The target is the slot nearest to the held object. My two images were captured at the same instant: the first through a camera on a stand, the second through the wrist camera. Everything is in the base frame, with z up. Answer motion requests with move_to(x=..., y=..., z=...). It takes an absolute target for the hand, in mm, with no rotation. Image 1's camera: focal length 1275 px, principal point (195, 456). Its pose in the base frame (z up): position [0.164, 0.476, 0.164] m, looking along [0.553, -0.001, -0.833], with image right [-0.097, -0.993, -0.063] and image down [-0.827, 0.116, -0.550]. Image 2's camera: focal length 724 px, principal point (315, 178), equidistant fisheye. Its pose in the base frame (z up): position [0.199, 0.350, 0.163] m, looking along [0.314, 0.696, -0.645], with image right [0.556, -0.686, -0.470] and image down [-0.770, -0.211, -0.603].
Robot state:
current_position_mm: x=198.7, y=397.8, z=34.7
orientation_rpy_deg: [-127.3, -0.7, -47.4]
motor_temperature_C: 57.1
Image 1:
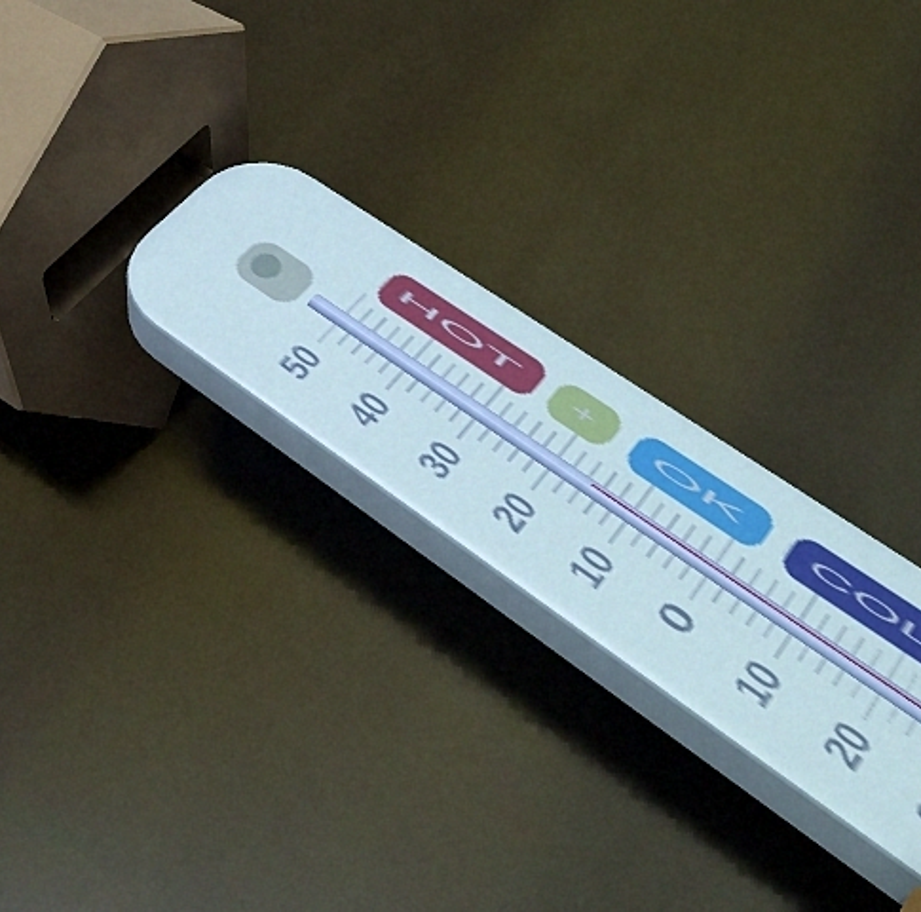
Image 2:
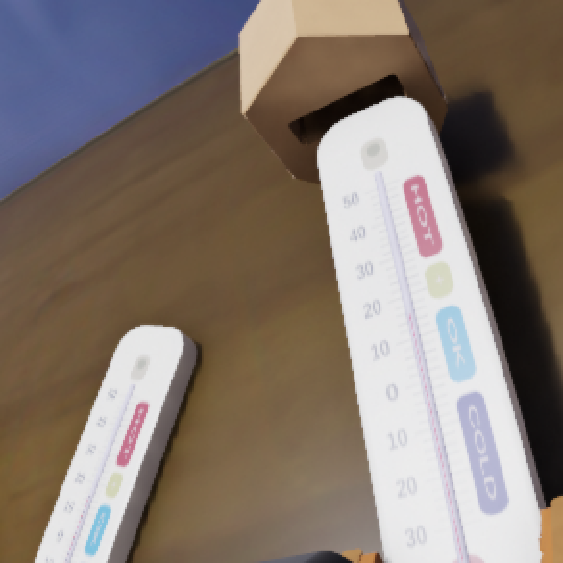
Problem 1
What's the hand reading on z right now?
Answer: 34.7 mm
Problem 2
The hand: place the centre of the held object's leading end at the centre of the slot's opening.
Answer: move_to(x=197.4, y=403.1, z=37.7)
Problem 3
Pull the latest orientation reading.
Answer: [-127.3, -0.7, -47.4]
